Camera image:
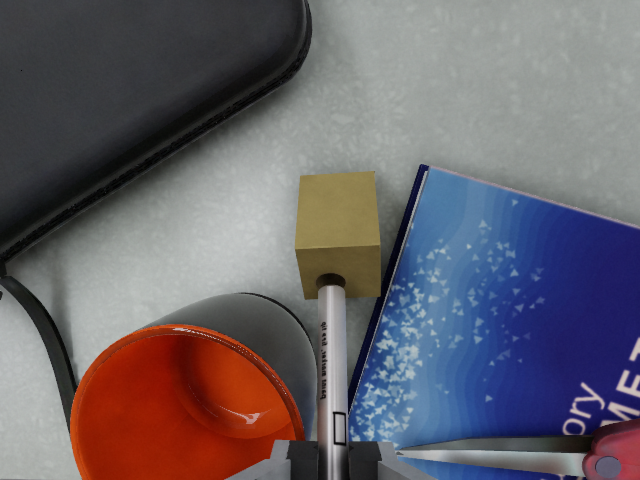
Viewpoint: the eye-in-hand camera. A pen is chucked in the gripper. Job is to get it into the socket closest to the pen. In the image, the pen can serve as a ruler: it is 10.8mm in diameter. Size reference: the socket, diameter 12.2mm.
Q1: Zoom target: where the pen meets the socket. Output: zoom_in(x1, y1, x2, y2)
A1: zoom_in(290, 250, 410, 370)
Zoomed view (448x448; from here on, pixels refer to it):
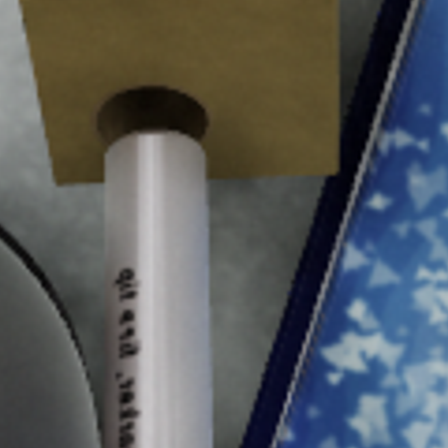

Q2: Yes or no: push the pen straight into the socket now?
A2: No. Tilt the pen's tail end 10 degrees to the near side, pivoting on its leading end. Then push it straight in.
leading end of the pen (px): (155, 149)
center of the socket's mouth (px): (151, 122)
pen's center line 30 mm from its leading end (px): (157, 420)
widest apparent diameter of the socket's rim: 112 px
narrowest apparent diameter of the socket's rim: 70 px
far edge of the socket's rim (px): (151, 156)
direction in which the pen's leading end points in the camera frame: [0.01, -0.83, 0.55]
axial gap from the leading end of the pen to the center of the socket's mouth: 3.4 mm
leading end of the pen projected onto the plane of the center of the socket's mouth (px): (155, 124)
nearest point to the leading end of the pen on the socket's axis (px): (151, 147)
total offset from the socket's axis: 0.5 mm
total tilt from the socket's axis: 10 degrees
